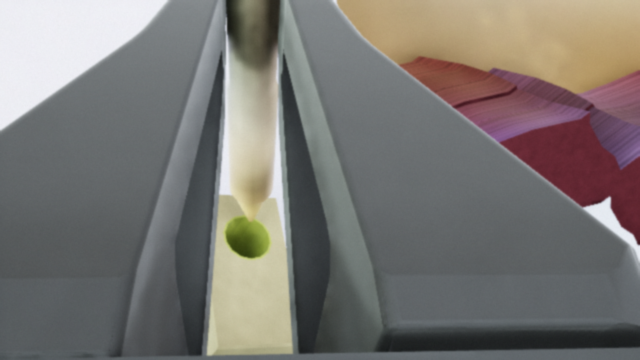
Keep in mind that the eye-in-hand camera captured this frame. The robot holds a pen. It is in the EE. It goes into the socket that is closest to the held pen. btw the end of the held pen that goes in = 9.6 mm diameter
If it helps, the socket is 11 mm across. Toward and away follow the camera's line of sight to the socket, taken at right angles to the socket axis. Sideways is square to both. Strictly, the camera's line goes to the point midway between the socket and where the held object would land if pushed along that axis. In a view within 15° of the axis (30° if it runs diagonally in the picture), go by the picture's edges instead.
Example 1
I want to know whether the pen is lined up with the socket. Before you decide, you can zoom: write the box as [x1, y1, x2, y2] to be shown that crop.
[190, 150, 350, 310]
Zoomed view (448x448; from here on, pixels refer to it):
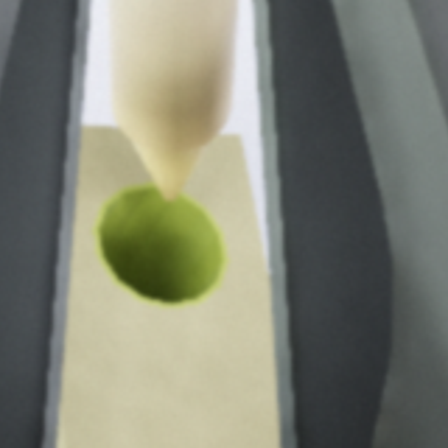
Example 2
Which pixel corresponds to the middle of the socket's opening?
(161, 244)
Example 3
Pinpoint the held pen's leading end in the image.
(170, 195)
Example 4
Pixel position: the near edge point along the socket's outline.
(129, 289)
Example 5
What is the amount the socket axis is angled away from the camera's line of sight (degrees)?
36°
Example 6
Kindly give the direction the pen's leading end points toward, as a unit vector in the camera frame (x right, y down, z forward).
[-0.09, 0.59, 0.80]
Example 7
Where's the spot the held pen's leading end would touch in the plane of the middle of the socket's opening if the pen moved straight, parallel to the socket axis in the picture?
(165, 202)
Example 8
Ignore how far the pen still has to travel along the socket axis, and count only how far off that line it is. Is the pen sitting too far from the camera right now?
Yes
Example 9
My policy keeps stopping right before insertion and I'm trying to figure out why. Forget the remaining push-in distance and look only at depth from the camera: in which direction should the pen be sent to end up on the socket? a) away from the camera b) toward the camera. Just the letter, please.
b
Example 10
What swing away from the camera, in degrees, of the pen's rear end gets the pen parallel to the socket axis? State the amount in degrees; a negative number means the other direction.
+10
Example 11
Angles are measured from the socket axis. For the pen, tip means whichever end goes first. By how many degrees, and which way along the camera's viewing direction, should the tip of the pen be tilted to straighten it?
10° toward the camera
